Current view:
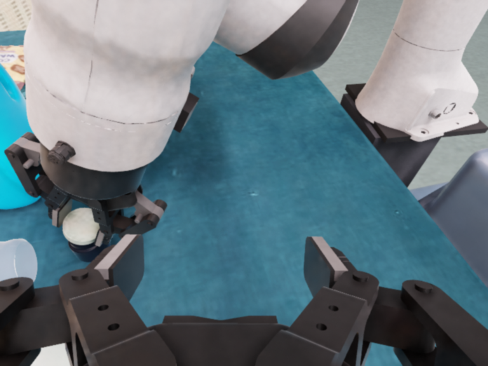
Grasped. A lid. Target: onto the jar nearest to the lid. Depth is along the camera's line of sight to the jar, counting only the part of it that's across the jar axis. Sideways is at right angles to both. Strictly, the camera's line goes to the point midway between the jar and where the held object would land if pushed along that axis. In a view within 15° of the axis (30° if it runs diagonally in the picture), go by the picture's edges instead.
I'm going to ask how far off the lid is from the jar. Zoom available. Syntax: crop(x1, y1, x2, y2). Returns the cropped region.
crop(40, 180, 140, 280)
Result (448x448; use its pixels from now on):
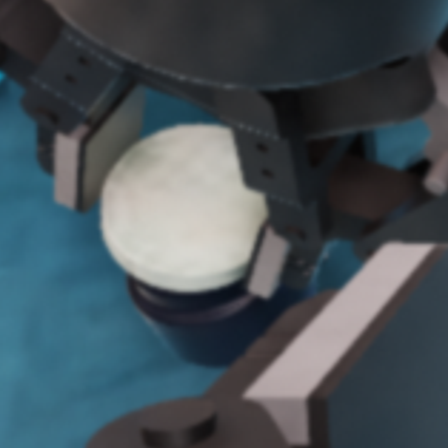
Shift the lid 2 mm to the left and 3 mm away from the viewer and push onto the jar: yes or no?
No. Tilt the lid's top 13 deg to the left and 21 deg away from the viewer, pivoting on its bottom. Then make that move, and push it straight on.
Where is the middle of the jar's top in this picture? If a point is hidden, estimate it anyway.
(197, 233)
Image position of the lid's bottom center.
(195, 214)
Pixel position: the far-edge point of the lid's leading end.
(162, 146)
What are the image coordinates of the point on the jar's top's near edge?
(225, 280)
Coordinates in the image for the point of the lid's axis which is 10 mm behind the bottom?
(198, 198)
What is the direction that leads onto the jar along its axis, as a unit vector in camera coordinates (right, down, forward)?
[-0.05, 0.66, 0.75]
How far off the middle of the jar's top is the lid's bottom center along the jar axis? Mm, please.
10 mm
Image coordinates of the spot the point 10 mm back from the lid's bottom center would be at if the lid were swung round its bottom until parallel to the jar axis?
(181, 191)
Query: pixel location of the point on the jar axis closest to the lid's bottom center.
(183, 211)
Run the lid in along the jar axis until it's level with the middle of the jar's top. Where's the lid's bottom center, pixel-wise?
(208, 236)
